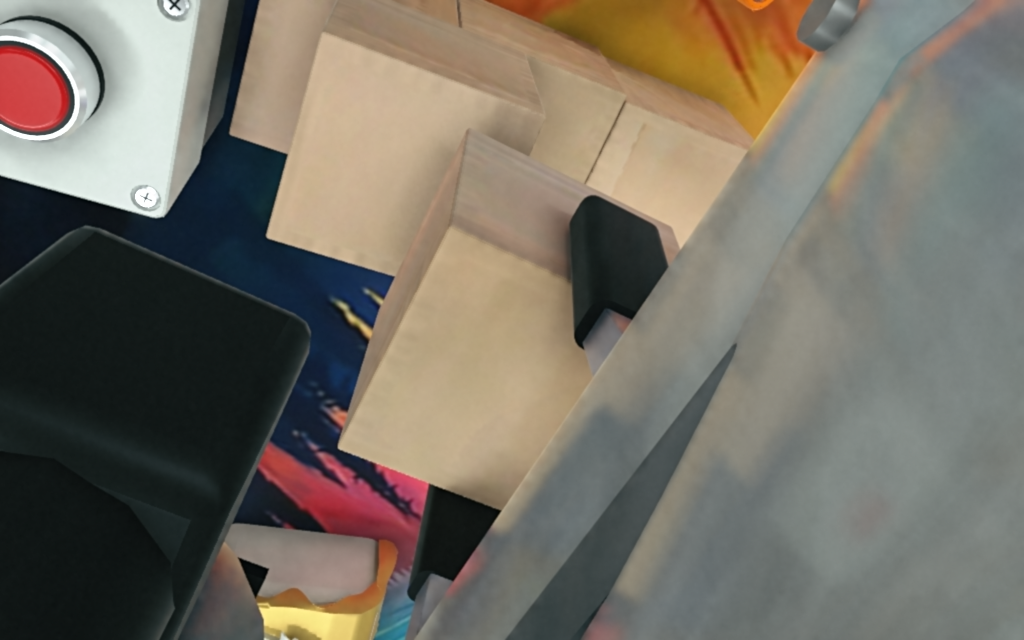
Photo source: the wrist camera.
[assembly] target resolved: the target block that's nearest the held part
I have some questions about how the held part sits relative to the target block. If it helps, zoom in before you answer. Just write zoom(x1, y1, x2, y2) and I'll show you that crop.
zoom(270, 0, 870, 600)
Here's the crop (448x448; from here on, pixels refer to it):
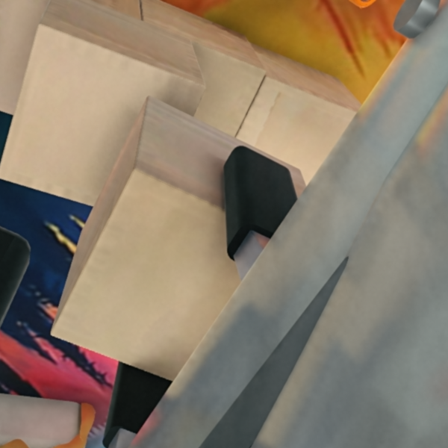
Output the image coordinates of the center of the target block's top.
[203, 115]
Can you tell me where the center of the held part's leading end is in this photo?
[187, 201]
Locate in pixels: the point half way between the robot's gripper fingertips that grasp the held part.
[200, 257]
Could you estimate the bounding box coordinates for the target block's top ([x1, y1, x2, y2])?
[142, 39, 268, 182]
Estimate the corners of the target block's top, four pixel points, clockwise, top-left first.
[190, 39], [268, 70], [214, 182], [142, 158]
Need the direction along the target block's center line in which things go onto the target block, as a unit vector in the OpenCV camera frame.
[-0.08, -0.55, 0.83]
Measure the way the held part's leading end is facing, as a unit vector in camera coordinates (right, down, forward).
[0.01, -0.51, 0.86]
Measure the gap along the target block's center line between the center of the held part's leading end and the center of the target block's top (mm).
71.7 mm
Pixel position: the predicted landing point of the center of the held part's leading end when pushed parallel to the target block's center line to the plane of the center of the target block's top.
[173, 123]
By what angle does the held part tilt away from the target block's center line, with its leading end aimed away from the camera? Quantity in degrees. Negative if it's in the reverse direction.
4
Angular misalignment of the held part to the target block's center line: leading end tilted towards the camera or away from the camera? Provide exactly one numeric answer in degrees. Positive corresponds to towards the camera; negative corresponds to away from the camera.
-4
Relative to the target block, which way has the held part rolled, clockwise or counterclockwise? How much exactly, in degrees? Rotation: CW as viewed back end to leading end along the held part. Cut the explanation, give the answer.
Clockwise, 5 deg
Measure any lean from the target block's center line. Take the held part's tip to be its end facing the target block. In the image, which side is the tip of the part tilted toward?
Right
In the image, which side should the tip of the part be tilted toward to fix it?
Left
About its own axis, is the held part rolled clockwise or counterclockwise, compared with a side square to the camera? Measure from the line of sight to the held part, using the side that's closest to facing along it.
Clockwise
